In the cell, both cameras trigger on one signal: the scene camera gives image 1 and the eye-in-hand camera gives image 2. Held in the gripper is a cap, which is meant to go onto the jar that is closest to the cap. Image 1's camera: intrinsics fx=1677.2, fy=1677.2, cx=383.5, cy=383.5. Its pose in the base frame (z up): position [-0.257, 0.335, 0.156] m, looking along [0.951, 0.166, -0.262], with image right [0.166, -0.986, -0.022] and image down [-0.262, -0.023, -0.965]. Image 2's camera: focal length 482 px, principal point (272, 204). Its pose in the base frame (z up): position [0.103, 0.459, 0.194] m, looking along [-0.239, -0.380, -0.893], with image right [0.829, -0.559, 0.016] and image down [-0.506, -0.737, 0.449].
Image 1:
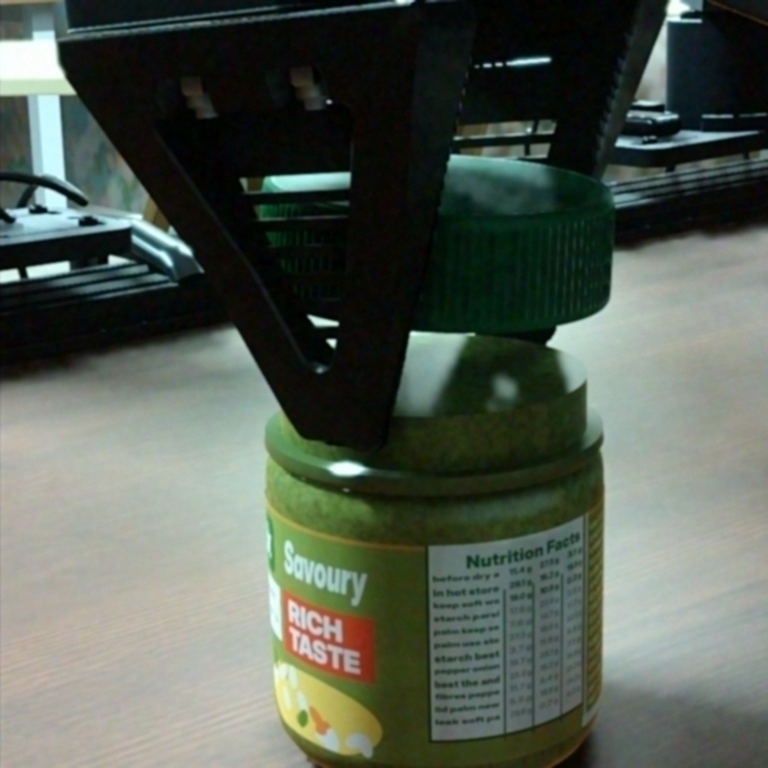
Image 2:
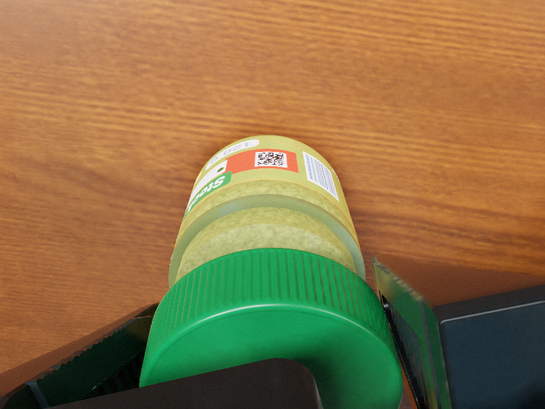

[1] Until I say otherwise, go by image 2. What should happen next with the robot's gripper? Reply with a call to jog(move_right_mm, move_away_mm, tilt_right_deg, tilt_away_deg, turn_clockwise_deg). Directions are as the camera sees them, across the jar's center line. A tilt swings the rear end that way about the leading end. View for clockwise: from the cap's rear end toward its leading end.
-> jog(-0.7, 0.0, -1, -4, 0)
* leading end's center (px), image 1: (434, 288)
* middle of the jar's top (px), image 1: (432, 370)
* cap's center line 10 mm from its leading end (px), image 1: (436, 236)
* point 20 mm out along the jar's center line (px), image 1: (431, 267)
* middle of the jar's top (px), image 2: (267, 306)
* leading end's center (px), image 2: (269, 342)
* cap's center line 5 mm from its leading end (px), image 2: (270, 356)
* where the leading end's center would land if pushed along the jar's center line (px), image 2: (269, 306)
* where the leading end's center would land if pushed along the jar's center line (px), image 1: (435, 369)
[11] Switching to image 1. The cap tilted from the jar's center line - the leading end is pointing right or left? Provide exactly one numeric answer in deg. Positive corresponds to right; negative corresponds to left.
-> -3
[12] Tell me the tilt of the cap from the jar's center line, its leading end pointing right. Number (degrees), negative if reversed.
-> -3
